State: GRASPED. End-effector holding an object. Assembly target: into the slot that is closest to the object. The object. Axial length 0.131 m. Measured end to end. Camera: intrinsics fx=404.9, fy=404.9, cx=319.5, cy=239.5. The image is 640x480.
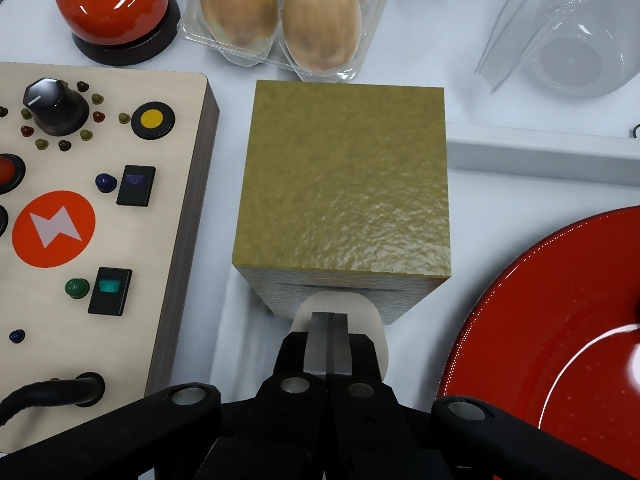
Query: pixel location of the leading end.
(340, 292)

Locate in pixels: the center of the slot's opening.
(340, 287)

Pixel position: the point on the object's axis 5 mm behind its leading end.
(339, 307)

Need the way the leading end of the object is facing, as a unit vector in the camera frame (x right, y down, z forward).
[0.07, -0.94, 0.32]

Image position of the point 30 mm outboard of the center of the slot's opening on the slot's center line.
(335, 391)

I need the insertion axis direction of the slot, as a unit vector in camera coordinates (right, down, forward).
[0.06, -0.95, 0.32]

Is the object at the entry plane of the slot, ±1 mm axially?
yes

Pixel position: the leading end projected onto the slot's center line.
(340, 288)

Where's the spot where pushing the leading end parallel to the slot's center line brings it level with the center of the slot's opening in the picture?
(340, 291)

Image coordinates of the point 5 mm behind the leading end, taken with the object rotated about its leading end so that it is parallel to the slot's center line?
(339, 307)

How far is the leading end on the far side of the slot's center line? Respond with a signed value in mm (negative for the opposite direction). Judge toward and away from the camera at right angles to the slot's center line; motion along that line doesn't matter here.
5.8
